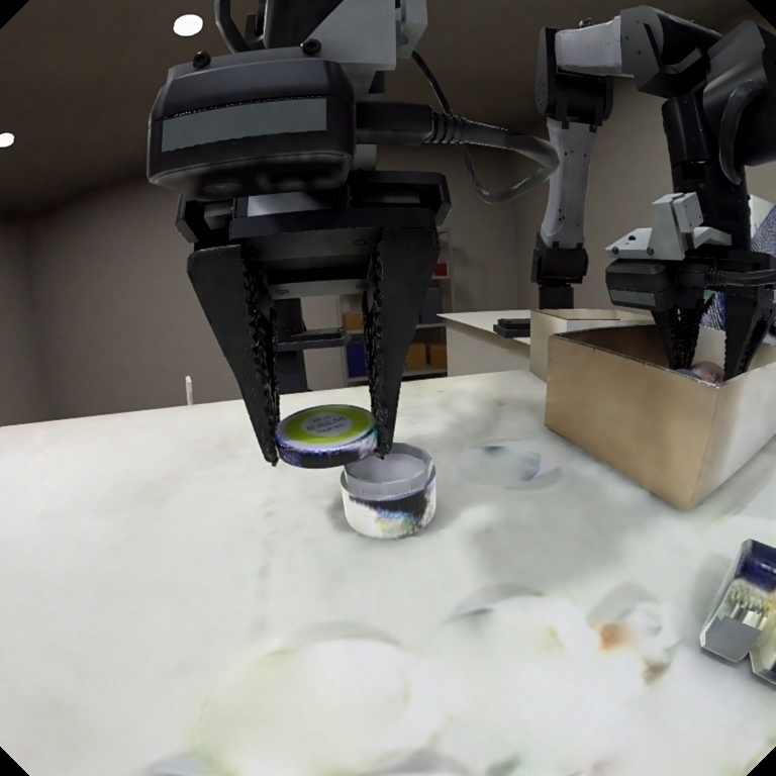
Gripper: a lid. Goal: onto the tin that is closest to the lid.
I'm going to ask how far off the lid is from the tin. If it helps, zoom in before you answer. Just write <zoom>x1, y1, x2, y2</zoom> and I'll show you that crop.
<zoom>130, 290, 450, 610</zoom>
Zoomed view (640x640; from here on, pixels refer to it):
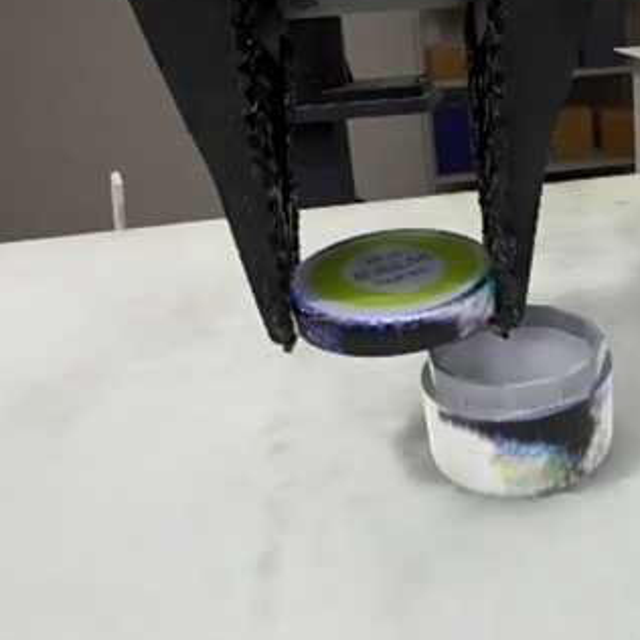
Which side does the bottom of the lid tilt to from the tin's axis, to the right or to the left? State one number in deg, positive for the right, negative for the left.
-1
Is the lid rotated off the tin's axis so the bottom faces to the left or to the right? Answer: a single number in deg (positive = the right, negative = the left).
-1
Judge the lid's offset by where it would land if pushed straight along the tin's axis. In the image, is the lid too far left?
Yes
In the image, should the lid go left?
No
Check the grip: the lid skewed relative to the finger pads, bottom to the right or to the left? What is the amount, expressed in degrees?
0 degrees
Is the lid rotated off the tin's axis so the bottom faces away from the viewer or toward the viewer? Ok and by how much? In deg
4 degrees away
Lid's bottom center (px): [395, 300]
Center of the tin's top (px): [515, 341]
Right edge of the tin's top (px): [602, 330]
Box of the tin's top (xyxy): [428, 304, 603, 387]
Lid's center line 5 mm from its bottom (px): [392, 277]
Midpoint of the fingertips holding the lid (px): [397, 336]
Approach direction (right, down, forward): [0.07, 0.96, 0.29]
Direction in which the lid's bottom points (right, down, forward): [0.03, 0.94, 0.35]
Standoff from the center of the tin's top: 11.4 mm
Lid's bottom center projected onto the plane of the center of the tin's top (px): [402, 351]
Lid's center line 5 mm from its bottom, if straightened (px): [391, 276]
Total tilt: 4 degrees
